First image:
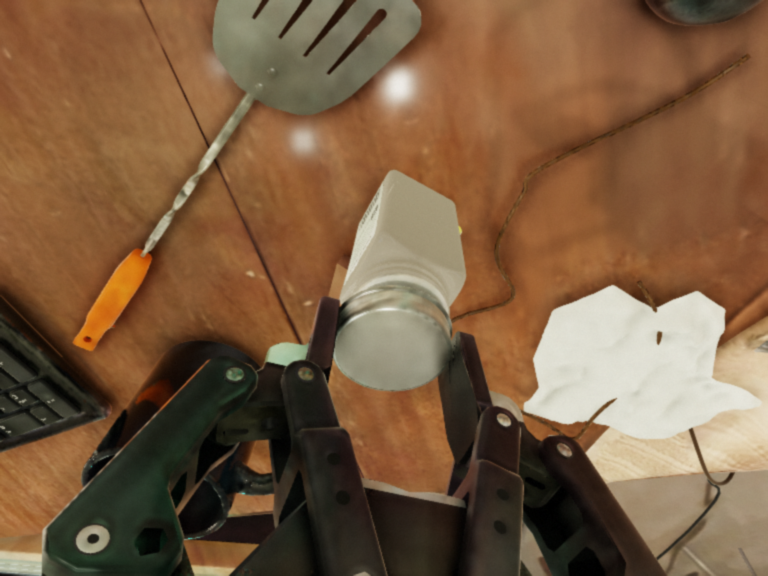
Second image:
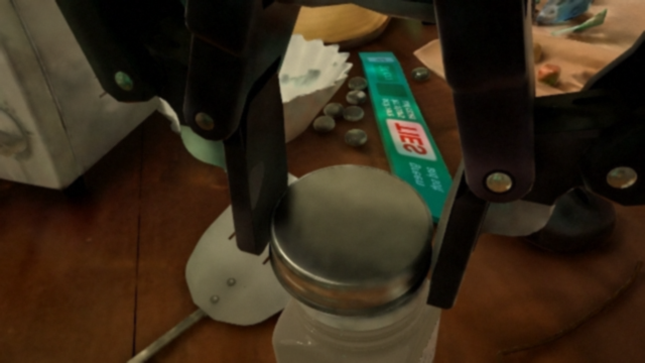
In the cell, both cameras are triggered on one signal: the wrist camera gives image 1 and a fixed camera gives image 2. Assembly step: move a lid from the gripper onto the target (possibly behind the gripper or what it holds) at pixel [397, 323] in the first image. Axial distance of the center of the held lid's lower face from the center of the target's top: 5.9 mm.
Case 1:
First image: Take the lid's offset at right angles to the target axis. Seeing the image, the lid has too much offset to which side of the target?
The left
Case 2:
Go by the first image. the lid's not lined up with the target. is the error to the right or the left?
to the left
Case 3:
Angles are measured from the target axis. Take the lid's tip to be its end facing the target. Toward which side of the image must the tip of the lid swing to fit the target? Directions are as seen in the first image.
Right
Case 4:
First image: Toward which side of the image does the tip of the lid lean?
Left
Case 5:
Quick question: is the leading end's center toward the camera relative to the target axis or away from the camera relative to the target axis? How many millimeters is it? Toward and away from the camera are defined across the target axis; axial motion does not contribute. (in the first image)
Toward, 0.4 mm
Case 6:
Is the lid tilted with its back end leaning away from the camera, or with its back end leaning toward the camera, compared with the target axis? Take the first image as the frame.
Away
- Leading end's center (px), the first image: (391, 331)
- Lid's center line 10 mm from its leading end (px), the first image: (391, 350)
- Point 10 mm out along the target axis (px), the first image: (396, 339)
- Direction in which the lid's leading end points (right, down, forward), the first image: [0.03, -0.62, 0.79]
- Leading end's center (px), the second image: (349, 245)
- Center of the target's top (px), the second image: (357, 261)
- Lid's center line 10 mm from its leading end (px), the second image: (350, 221)
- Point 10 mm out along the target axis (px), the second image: (356, 235)
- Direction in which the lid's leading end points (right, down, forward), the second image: [0.02, 0.72, 0.70]
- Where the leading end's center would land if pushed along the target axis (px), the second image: (350, 260)
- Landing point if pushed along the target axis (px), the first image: (392, 322)
